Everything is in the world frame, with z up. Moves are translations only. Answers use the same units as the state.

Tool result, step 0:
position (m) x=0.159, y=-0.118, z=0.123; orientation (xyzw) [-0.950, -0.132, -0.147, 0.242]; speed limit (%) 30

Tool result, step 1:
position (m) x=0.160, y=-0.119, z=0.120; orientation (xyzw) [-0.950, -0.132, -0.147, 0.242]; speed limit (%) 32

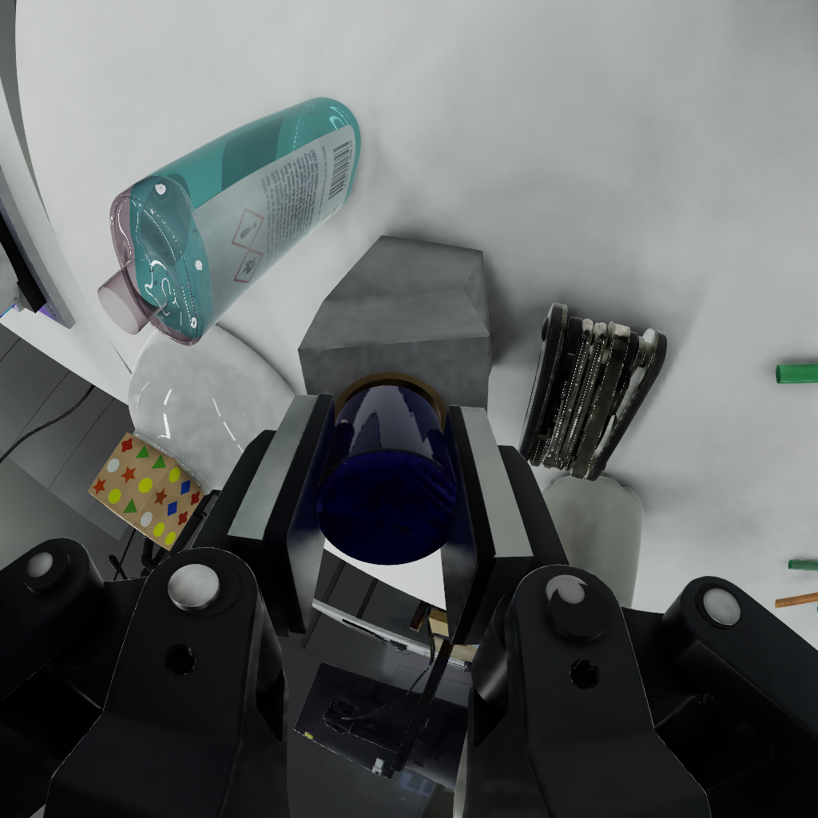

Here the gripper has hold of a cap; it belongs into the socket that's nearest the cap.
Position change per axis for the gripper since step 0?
x=0.001, y=-0.001, z=-0.003
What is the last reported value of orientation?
[-0.950, -0.132, -0.147, 0.242]
